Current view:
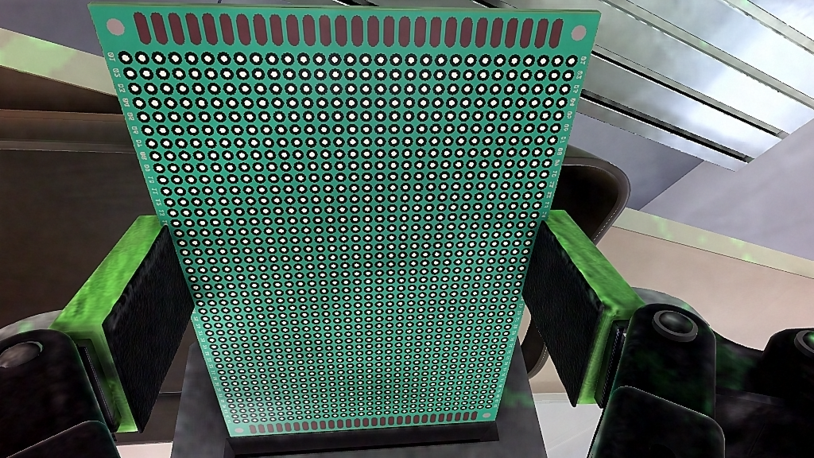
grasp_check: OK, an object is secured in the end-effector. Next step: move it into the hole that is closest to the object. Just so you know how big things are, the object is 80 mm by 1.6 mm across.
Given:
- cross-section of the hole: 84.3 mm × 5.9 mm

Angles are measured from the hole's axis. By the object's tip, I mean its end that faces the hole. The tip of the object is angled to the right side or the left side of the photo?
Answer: It is angled to the right side.
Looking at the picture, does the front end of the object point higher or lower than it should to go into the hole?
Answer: lower
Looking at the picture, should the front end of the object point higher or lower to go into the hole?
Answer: higher
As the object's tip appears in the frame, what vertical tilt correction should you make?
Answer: Tip tilted up
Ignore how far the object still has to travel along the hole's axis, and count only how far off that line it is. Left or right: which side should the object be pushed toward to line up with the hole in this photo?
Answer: right
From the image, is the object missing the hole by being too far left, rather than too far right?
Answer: Yes
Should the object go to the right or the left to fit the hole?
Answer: It should go to the right.
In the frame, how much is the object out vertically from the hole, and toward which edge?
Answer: 2.6 mm, toward the top edge
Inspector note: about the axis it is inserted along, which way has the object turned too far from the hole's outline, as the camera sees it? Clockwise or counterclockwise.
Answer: clockwise
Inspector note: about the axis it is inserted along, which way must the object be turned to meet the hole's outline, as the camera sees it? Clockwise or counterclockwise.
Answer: counterclockwise
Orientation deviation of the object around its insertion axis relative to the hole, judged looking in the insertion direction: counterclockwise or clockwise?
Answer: clockwise
